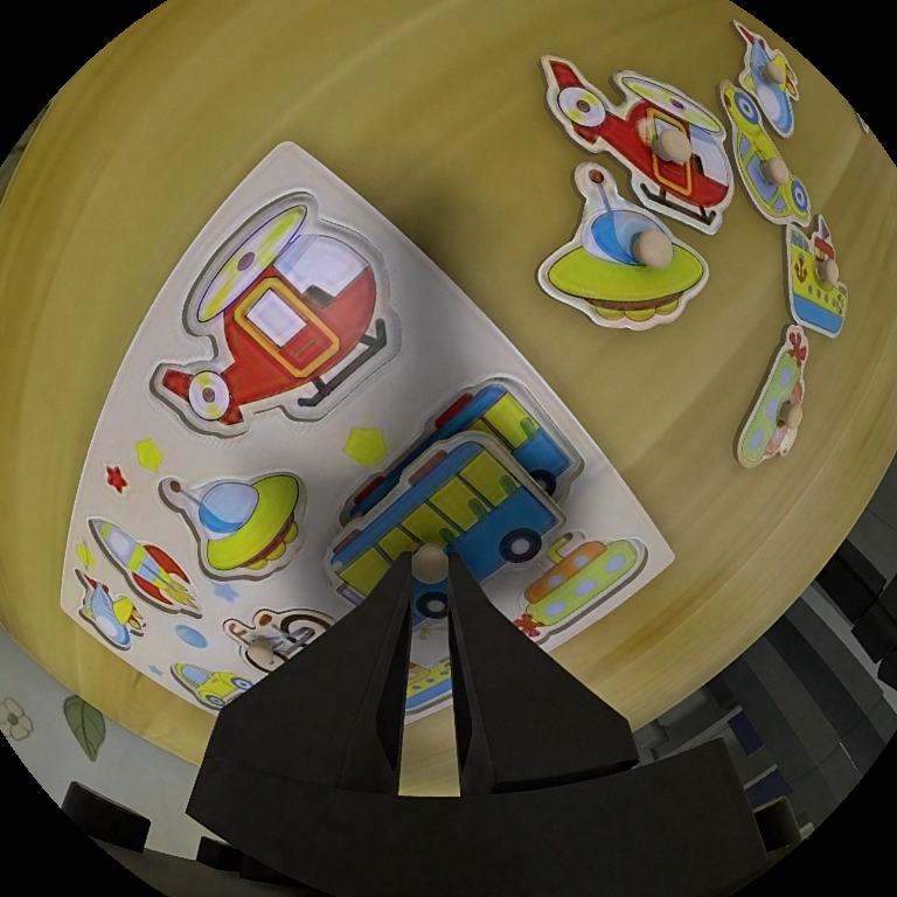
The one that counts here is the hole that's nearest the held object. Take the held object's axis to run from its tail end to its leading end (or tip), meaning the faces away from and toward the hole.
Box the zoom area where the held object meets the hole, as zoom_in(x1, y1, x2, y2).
zoom_in(250, 280, 700, 730)
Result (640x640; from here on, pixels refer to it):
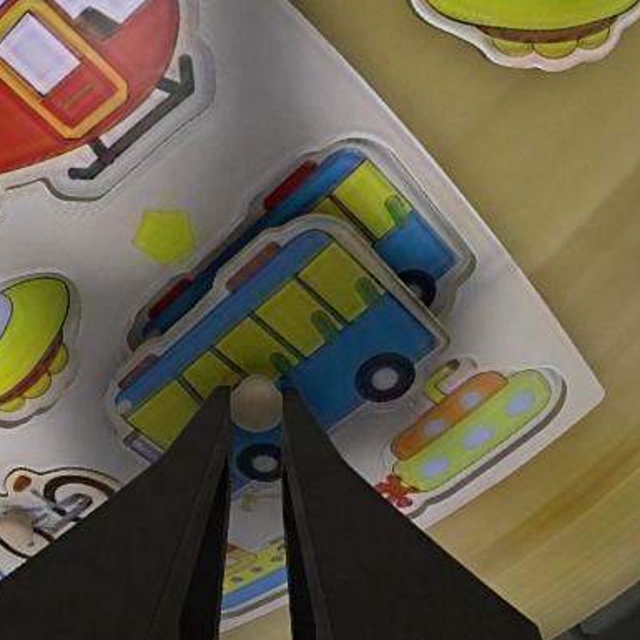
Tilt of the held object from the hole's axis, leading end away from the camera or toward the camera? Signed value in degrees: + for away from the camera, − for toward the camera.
5
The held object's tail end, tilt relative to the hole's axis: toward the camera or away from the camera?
Toward
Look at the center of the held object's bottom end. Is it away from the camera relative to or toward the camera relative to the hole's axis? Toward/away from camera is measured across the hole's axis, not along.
Away
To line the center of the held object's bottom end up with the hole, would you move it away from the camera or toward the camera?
Toward
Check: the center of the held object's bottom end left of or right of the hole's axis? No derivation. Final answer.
Left
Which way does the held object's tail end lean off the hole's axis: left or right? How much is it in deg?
5° left
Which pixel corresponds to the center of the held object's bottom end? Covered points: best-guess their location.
(260, 385)
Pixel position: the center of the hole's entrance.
(291, 321)
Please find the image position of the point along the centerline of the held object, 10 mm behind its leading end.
(258, 412)
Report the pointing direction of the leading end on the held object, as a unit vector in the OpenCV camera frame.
[-0.01, -0.33, 0.94]
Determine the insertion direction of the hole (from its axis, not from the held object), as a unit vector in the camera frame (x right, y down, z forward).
[-0.10, -0.39, 0.91]
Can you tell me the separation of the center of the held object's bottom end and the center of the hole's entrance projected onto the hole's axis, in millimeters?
4.2
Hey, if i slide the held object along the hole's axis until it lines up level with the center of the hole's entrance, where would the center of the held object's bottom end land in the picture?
(258, 373)
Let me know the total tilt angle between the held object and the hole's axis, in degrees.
7
